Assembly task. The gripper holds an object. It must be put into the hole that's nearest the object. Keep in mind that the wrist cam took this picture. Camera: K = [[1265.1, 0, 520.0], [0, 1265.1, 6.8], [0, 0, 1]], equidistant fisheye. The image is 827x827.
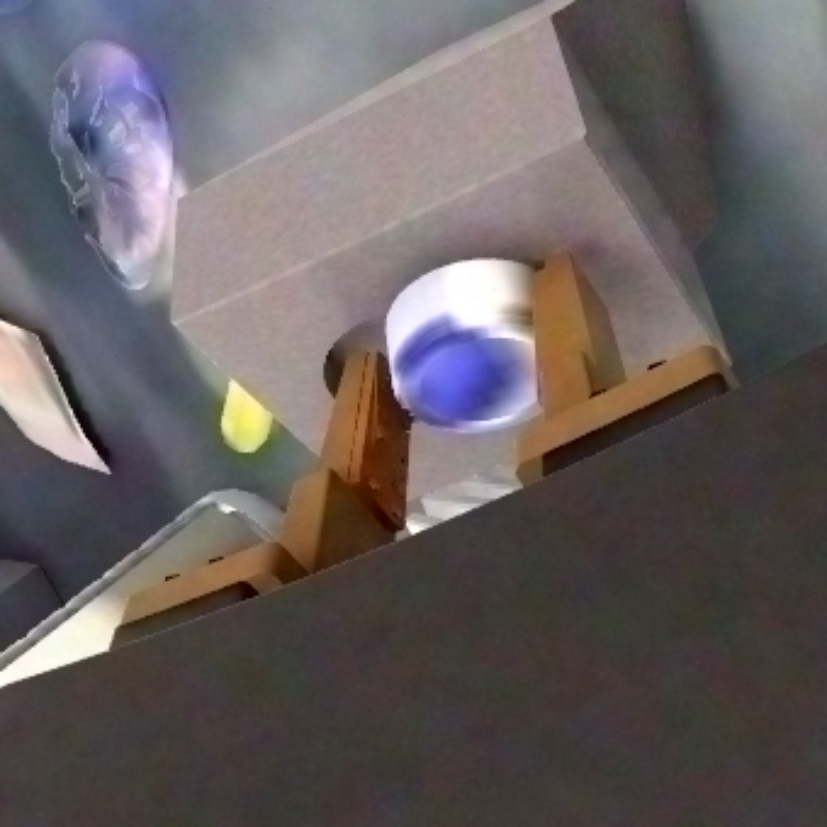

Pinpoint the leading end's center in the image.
(475, 321)

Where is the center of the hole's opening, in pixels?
(413, 369)

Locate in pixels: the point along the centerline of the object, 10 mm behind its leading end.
(483, 365)

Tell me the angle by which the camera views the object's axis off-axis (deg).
49

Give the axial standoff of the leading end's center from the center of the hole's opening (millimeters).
3

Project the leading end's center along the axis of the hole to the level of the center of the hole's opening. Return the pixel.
(472, 309)

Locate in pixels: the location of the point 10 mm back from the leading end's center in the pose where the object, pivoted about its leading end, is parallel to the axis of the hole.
(483, 365)

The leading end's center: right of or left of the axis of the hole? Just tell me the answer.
Right

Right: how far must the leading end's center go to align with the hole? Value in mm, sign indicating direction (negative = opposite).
-12

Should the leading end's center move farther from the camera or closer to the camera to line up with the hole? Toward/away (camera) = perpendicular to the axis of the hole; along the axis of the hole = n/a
Farther

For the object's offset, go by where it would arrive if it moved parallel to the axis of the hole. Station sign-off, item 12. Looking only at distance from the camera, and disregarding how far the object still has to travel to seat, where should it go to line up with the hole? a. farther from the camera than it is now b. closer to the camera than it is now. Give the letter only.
a

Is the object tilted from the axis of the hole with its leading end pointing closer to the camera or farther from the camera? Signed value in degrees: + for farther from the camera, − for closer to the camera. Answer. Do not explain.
0
